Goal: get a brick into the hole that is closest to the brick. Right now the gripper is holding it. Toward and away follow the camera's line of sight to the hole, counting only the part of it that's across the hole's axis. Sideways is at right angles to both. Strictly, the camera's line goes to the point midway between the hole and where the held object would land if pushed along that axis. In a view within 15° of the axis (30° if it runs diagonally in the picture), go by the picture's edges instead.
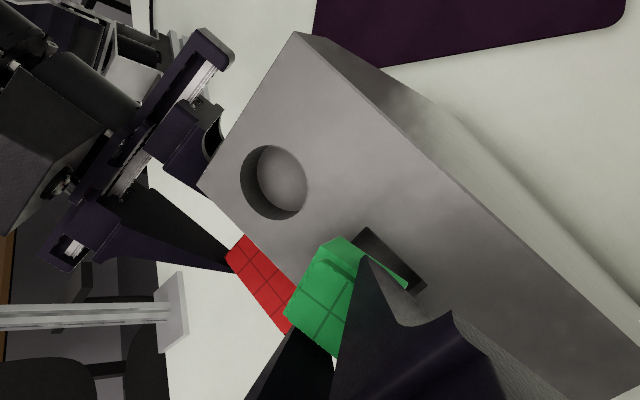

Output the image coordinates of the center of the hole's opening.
[370, 279]
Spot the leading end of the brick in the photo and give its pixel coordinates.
[353, 290]
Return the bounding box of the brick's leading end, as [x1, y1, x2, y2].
[304, 235, 409, 346]
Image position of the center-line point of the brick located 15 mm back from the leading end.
[339, 303]
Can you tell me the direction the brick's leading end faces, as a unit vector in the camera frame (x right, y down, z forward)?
[0.41, -0.09, 0.91]
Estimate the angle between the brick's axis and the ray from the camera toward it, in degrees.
26.2
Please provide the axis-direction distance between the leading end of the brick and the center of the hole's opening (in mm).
14.2
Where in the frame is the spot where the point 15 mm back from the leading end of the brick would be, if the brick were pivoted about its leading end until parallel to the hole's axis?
[340, 310]
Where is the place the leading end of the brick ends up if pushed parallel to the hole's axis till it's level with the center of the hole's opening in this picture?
[364, 275]
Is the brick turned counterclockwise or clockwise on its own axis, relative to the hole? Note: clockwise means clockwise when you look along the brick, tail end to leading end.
Counterclockwise
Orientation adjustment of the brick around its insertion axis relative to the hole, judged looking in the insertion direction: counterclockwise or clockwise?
clockwise
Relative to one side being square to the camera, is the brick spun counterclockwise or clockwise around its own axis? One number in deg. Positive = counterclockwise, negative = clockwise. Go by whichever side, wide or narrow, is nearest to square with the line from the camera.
15.0
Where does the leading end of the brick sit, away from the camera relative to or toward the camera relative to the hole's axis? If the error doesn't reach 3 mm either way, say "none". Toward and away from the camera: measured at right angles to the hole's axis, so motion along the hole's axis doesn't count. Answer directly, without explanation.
none
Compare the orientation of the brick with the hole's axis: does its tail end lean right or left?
Left
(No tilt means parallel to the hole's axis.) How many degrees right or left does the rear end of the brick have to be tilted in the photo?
5.6° right.
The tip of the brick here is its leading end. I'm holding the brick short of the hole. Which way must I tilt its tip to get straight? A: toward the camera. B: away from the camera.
A
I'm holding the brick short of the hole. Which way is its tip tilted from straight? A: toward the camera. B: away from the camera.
B
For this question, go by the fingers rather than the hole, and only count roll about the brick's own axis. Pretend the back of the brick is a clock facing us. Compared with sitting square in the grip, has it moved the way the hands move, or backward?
It has moved backward, 15.7°.
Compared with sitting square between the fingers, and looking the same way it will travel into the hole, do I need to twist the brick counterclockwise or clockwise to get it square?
clockwise
